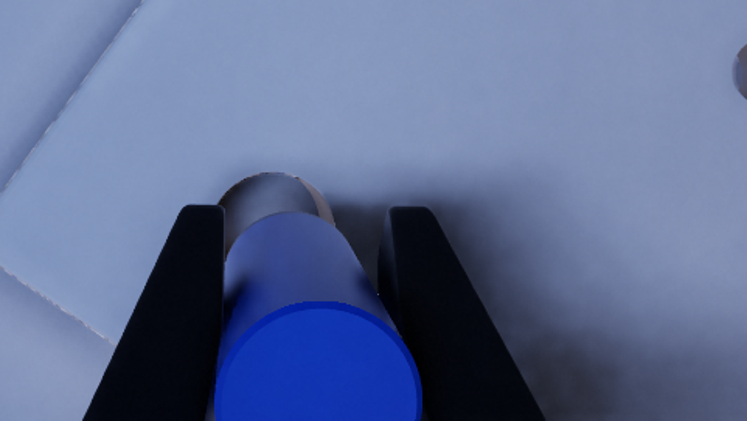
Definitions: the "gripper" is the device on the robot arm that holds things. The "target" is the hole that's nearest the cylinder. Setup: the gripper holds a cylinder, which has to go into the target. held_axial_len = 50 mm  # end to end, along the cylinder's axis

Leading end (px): [290, 277]
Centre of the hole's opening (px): [272, 236]
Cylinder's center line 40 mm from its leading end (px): [310, 367]
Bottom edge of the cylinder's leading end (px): [290, 343]
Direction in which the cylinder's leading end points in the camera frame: [-0.07, -0.08, 0.99]
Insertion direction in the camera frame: [-0.15, -0.03, 0.99]
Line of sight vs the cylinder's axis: 11°
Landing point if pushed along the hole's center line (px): [277, 260]
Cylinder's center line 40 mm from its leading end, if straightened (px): [348, 346]
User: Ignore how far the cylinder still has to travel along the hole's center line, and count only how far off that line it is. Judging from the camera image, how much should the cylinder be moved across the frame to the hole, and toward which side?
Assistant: 1 mm toward the left
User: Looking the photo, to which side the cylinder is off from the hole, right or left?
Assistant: Right
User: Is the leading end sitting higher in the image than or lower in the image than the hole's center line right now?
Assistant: Lower
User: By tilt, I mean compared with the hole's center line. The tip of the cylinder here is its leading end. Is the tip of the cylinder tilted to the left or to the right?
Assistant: The tip is tilted to the right.
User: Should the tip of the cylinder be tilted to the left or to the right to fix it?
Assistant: The tip should be tilted to the left.
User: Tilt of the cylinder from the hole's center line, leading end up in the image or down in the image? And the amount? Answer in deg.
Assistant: Up, 3°
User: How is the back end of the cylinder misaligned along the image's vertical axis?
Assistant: Tilted down
